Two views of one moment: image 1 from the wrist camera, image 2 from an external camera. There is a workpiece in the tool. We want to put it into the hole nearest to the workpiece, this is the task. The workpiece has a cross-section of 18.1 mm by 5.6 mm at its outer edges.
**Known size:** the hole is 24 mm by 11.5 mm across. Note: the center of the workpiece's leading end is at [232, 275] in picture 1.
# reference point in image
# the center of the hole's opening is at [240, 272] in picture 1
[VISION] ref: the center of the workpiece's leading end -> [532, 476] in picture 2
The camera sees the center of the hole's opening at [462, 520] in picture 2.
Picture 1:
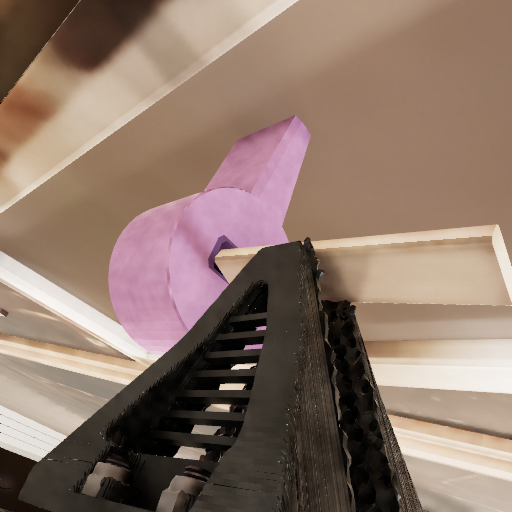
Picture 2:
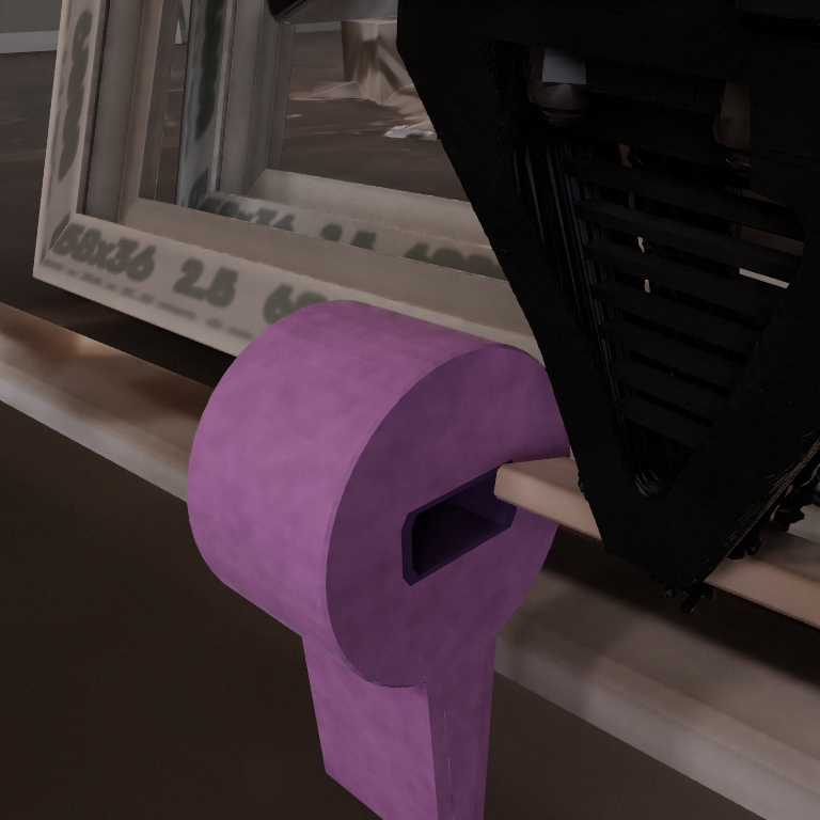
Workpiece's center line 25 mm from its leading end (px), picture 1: [292, 273]
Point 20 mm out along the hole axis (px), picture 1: [283, 266]
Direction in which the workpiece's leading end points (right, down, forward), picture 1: [-0.71, 0.05, 0.70]
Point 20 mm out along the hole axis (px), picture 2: [557, 565]
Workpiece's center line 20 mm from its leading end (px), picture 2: [633, 514]
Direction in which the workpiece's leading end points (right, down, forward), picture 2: [-0.67, -0.23, 0.70]
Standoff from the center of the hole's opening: 0.0080 m
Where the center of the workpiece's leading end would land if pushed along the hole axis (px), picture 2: [495, 462]
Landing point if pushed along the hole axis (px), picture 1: [216, 277]
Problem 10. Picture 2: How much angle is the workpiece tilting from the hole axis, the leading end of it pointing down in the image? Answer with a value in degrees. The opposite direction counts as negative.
+1
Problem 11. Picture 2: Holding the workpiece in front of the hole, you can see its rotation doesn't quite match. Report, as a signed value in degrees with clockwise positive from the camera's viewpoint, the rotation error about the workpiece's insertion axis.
+15 degrees
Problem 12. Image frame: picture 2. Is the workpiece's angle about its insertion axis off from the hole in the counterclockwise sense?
No.
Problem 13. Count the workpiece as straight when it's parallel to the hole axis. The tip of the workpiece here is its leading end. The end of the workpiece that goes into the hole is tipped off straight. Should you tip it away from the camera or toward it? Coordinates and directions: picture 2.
toward
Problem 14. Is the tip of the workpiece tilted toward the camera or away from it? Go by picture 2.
away
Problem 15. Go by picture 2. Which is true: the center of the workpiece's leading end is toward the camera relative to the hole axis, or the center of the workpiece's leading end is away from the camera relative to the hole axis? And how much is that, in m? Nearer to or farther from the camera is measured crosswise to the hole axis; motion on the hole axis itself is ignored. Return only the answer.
0.0020 m away
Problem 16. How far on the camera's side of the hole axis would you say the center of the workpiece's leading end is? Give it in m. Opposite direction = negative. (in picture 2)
-0.0020
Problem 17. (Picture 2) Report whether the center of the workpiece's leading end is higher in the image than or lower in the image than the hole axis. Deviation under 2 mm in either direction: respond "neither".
Higher
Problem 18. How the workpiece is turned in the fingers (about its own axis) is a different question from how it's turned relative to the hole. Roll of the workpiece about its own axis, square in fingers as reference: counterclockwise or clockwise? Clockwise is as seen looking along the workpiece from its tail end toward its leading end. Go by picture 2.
Clockwise
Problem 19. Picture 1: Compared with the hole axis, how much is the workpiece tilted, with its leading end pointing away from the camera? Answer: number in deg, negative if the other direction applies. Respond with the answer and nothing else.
0
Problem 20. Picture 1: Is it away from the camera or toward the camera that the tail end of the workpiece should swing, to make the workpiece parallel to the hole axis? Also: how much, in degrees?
0 deg
